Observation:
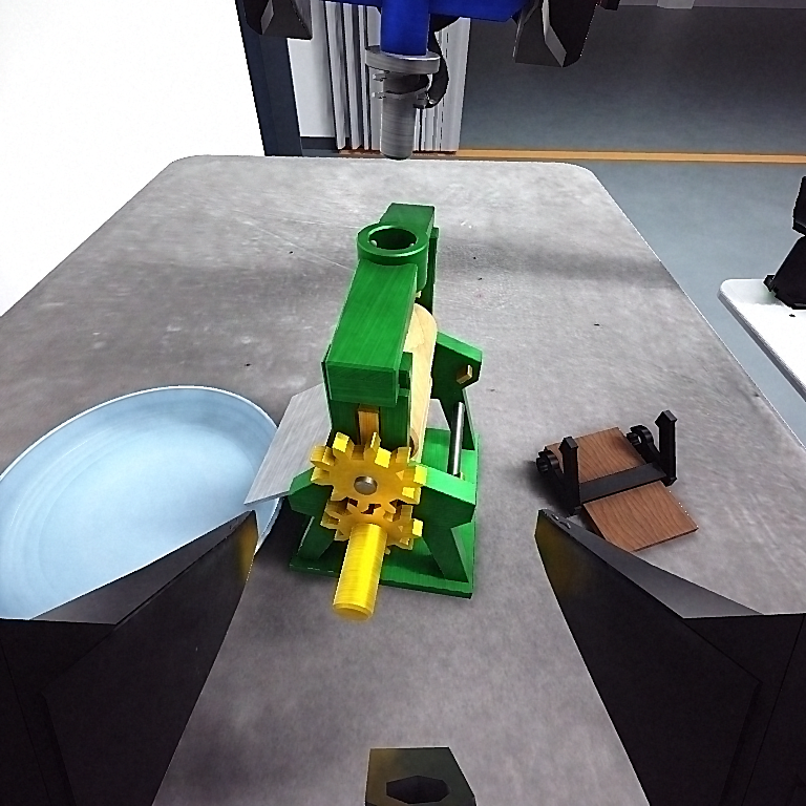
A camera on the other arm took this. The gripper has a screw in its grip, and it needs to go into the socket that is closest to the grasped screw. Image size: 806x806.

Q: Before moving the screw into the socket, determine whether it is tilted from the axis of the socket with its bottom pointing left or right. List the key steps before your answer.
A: Bottom at (396, 156)
30 mm back along its center line: (402, 53)
If it were straight, that would be at (396, 53)
The difference has a component of 6.8 px right
At about 3.13 px/mm, that's 6.8 / 3.13 = 2.2 mm
Its top leans asin(2.2 / 30) = 4° that way, so its bottom points left
Final answer: Left
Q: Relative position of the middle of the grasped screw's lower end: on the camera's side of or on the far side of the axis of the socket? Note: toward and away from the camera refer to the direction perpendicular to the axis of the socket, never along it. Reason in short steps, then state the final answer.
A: Bottom at (396, 156), socket at (392, 237)
Gap along the axis ≈ 29.4 mm
Pushed straight in, it lands at (395, 233)
Its miss has a component of 3.8 px away from the camera
Scale that way ≈ 1.12 px/mm
Offset = 3.8 / 1.12 = 3.4 mm
Final answer: Far side
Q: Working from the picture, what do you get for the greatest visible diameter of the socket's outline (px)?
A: 49 px
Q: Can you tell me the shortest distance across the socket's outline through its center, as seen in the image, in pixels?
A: 23 px
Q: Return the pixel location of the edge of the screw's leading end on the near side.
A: (396, 161)
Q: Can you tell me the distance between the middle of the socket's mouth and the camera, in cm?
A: 19.4 cm
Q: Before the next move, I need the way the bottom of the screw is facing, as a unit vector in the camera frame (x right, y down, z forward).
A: [-0.09, 0.70, 0.71]
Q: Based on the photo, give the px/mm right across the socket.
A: 2.4
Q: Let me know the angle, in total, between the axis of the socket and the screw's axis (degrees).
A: 4°
